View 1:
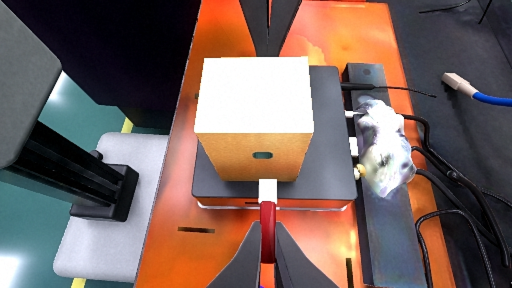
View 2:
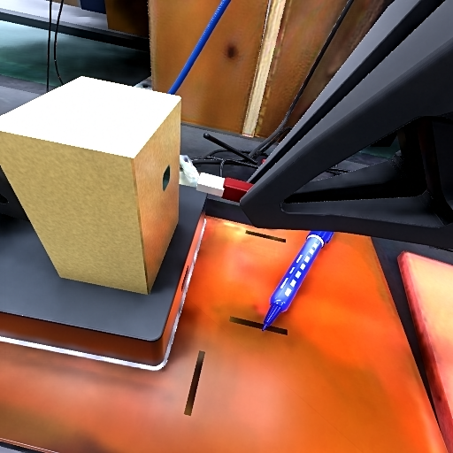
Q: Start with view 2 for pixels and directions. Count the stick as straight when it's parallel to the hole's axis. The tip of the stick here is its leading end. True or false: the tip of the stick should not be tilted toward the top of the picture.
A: True
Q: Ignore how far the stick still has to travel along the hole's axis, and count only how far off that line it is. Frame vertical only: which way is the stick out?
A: Toward the top
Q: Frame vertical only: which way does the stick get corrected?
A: Toward the bottom
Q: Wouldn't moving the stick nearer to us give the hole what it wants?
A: Yes
